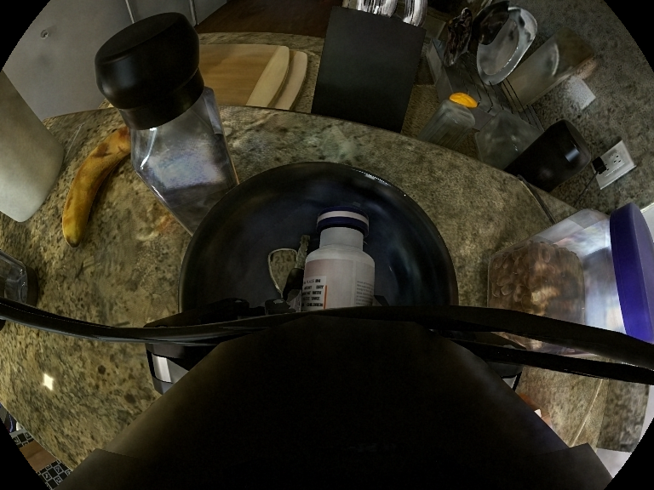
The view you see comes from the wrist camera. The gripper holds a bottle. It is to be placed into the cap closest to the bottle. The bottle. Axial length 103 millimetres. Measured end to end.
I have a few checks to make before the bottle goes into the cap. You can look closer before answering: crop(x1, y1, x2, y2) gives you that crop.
crop(290, 200, 410, 320)
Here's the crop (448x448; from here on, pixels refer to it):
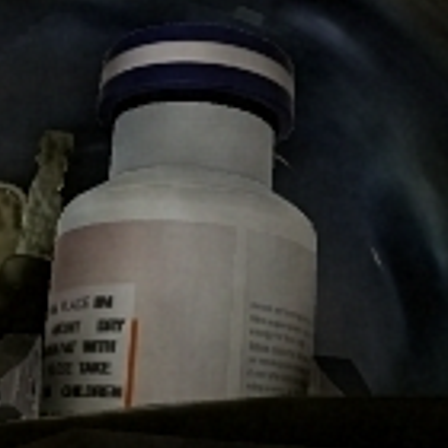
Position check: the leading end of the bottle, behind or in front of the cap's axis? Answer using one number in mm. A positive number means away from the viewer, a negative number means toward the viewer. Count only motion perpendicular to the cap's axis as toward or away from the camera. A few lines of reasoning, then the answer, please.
Leading end at (193, 132), cap at (195, 123)
Gap along the axis ≈ 2.6 mm
Pushed straight in, it lands at (194, 120)
Its miss has a component of 3.0 px toward the viewer
Scale that way ≈ 1.87 px/mm
Offset = 3.0 / 1.87 = 1.6 mm
Answer: -1.6
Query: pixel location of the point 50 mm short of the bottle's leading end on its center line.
(176, 384)
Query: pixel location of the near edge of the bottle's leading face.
(195, 101)
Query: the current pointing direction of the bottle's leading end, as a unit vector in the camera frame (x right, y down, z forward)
[0.08, -0.94, 0.32]
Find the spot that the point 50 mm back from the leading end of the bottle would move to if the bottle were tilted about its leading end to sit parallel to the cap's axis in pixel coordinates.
(177, 384)
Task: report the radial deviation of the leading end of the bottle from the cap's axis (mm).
1.6 mm
